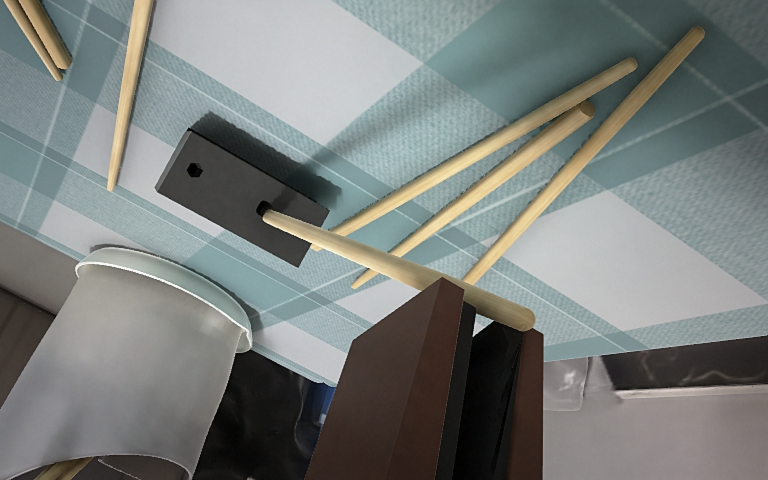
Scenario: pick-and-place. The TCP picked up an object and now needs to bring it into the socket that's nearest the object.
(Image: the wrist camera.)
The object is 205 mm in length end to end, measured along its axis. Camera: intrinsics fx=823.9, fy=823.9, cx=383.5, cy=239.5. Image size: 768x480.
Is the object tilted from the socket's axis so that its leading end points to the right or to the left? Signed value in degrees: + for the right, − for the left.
-0.6
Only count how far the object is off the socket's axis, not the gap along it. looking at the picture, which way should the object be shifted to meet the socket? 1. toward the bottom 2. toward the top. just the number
2
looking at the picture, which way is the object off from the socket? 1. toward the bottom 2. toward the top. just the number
1
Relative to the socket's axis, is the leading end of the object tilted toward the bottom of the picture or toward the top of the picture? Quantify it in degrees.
1.5 degrees down
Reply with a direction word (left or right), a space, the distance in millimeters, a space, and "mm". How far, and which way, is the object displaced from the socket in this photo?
right 1.3 mm
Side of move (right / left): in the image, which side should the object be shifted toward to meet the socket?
Left
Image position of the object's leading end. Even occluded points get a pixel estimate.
(270, 217)
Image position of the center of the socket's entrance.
(265, 209)
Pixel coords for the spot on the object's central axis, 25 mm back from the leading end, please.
(282, 222)
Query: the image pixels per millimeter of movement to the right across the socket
2.6
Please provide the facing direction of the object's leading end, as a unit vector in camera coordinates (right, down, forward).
[-0.31, -0.10, 0.95]
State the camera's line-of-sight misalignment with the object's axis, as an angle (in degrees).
11.0
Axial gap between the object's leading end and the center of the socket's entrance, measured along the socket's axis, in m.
Hard to tell when looking along the axis: probably 0.0000 to 0.0180 m. A side view would settle it.
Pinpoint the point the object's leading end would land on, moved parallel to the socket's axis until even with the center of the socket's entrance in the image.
(268, 216)
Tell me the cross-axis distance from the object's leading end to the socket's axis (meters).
0.0030
